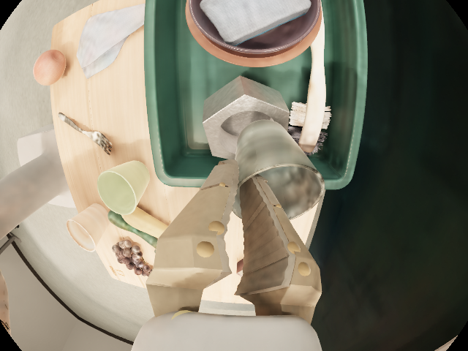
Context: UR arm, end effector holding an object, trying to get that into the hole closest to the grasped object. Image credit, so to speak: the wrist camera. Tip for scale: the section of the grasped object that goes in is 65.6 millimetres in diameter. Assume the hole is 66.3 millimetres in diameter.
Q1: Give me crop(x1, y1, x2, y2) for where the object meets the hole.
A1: crop(170, 110, 360, 300)
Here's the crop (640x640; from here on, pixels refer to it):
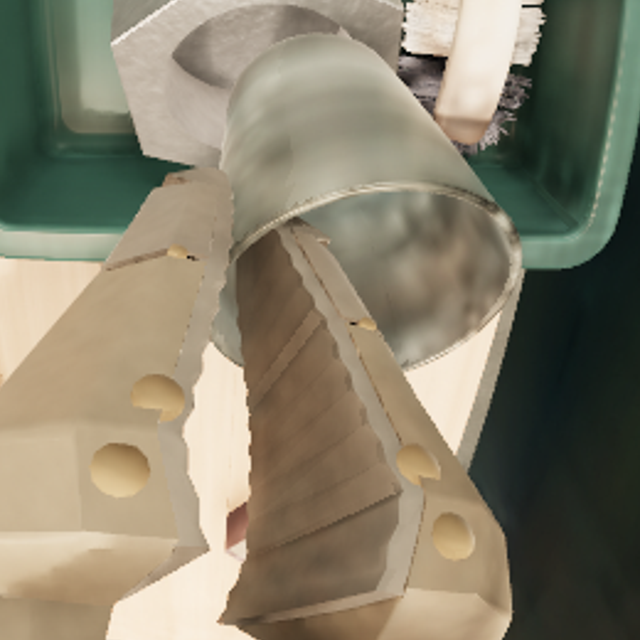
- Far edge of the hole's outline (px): (280, 151)
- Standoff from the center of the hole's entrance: 5.3 mm
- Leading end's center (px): (312, 103)
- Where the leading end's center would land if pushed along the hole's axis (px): (309, 92)
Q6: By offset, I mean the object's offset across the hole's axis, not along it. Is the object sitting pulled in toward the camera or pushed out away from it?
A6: Pushed out away from the camera, 7.1 mm.
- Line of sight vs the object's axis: 37°
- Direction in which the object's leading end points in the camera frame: [-0.06, -0.72, 0.69]
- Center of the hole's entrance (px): (264, 86)
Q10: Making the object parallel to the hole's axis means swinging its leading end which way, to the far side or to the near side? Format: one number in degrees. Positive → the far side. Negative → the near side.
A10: -8
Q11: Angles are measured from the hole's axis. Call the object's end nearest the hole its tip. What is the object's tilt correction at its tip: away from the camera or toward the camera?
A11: The tip needs 8° toward the camera.
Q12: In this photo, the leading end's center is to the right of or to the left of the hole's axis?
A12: Right
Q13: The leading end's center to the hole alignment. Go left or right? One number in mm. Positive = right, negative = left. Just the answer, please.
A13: -14.1
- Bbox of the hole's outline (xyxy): [163, 3, 362, 153]
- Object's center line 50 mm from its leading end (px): (343, 213)
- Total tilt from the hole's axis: 8°
